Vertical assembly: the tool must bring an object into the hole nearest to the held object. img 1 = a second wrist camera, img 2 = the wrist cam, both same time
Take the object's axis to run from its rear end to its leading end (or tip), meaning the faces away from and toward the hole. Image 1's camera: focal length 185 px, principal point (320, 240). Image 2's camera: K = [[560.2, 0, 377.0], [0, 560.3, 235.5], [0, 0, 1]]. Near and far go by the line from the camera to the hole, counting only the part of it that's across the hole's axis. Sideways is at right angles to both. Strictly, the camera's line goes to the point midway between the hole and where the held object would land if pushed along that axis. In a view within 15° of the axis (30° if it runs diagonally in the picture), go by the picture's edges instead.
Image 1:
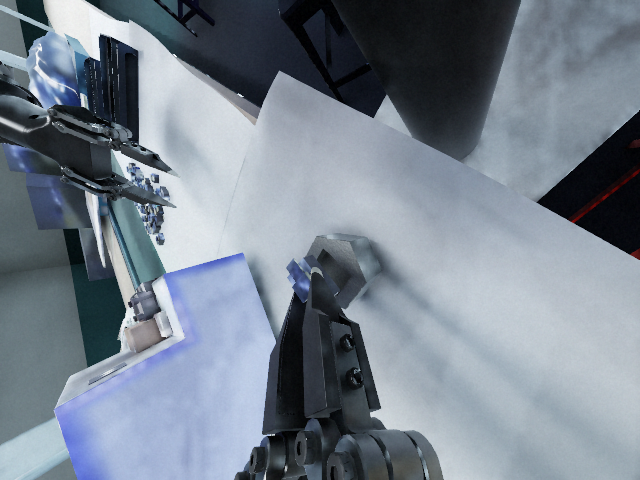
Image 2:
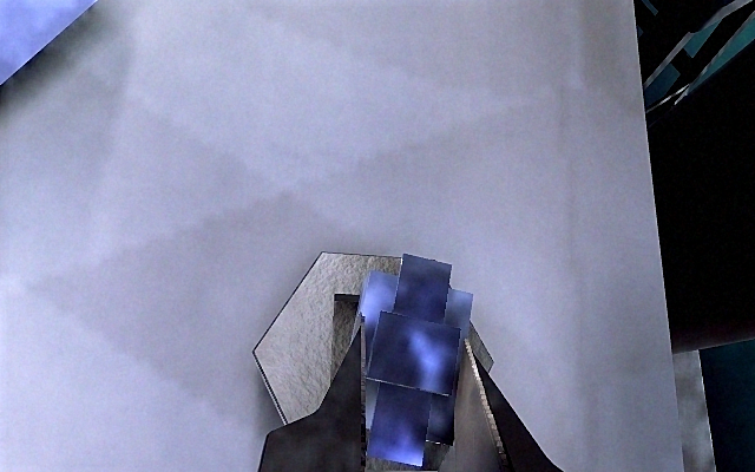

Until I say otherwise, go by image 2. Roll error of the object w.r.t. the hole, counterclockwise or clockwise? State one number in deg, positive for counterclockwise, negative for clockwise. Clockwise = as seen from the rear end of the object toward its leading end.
-9
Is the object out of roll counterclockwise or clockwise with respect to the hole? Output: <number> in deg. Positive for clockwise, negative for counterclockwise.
9
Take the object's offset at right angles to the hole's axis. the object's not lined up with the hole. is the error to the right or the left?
to the right
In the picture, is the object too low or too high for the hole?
It's too low in the picture.
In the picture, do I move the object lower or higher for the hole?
Move it higher in the picture.
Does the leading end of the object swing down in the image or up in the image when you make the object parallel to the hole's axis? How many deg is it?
1° down
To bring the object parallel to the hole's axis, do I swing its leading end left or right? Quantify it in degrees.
1° right
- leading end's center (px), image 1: (317, 281)
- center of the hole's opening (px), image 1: (330, 271)
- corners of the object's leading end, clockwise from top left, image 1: (312, 254), (340, 290), (321, 307), (296, 273)
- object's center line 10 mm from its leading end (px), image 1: (306, 286)
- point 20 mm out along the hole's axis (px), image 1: (311, 280)
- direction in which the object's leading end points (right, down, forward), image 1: [0.57, -0.12, 0.81]
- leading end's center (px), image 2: (399, 359)
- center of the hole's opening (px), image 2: (377, 356)
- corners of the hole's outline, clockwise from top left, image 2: (334, 293), (422, 298), (422, 423), (328, 421)
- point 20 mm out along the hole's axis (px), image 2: (395, 343)
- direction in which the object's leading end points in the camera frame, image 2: [-0.18, 0.30, 0.94]
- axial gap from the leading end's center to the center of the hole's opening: 18 mm
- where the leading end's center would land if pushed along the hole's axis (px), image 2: (382, 369)
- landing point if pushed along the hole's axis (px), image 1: (333, 273)
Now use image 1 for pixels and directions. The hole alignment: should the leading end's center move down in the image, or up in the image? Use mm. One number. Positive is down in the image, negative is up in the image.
-2
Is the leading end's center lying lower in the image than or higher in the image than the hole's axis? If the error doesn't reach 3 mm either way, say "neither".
neither
